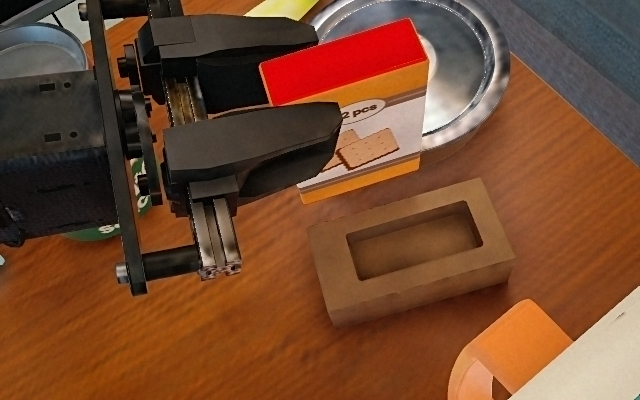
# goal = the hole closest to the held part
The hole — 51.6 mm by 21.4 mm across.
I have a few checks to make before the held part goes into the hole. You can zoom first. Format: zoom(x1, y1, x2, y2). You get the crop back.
zoom(130, 0, 510, 380)
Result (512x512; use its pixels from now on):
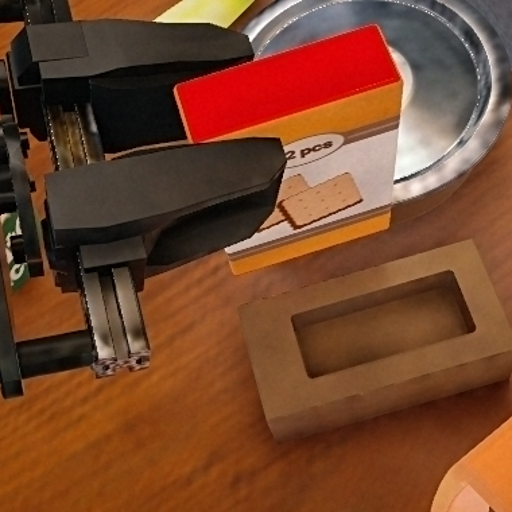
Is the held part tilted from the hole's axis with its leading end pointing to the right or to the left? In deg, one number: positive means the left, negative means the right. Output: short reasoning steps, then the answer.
Leading end at (303, 228)
50 mm back along its center line: (293, 138)
If it were straight, that would be at (285, 128)
The difference has a component of 6.8 px to the right
At about 4.13 px/mm, that's 6.8 / 4.13 = 1.6 mm
Its back end leans asin(1.6 / 50) = 2° that way, so its leading end points to the left
So: 2
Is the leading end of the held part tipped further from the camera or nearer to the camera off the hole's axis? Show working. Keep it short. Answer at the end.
Leading end at (303, 228)
50 mm back along its center line: (293, 138)
If it were straight, that would be at (285, 128)
The difference has a component of 10.8 px nearer to the camera
At about 3.38 px/mm, that's 10.8 / 3.38 = 3.2 mm
Its back end leans asin(3.2 / 50) = 4° that way, so its leading end points further from the camera
So: Further
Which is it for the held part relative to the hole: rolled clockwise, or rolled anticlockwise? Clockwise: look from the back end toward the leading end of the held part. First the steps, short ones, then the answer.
Across its leading end, its midline runs from (226, 252) to (379, 204)
Matched to the hole, that would run from (226, 250) to (380, 207)
So it's rolled about 2° anticlockwise
So: Anticlockwise
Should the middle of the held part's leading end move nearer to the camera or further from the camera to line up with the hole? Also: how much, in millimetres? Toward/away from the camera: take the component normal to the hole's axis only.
Nearer, 25.5 mm
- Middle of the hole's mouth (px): (381, 323)
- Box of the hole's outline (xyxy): [289, 268, 477, 379]
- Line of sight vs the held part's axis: 26°
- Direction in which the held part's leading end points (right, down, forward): [0.10, 0.39, 0.92]
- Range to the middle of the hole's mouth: 24.9 cm
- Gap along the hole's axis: 17.0 mm
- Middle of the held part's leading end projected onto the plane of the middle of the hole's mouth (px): (308, 254)
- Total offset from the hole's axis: 32.5 mm
